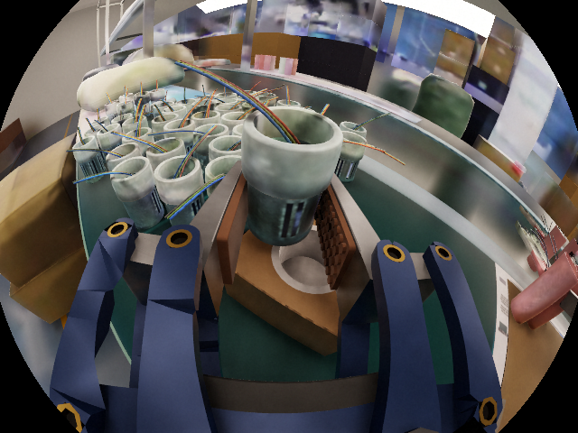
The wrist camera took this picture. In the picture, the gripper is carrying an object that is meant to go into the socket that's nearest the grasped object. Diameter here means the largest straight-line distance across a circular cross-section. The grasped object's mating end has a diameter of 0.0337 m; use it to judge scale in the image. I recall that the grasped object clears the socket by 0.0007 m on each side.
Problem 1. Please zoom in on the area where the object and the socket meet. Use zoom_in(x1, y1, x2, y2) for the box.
zoom_in(110, 10, 440, 340)
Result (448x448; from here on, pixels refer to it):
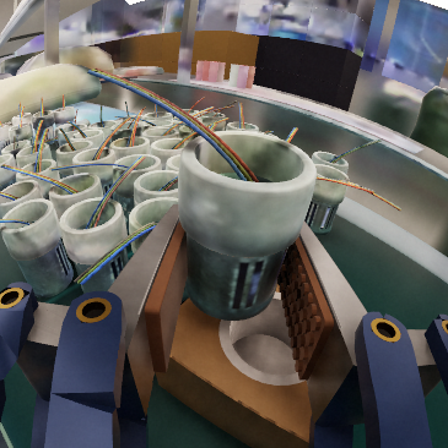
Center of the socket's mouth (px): (276, 333)
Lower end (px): (230, 283)
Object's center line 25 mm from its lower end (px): (237, 233)
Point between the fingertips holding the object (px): (235, 239)
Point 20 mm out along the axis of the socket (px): (289, 299)
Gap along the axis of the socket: 10 mm
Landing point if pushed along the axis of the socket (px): (228, 300)
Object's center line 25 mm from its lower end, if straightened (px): (238, 228)
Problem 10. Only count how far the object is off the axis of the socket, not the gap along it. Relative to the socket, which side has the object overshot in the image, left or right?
Left
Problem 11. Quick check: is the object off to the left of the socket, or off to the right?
It's off to the left.
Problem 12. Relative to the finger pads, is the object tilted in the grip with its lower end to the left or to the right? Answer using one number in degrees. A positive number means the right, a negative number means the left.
0
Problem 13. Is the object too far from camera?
Yes
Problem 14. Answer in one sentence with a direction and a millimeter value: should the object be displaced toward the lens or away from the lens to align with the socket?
It should be displaced 10 mm toward the lens.
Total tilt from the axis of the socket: 5°
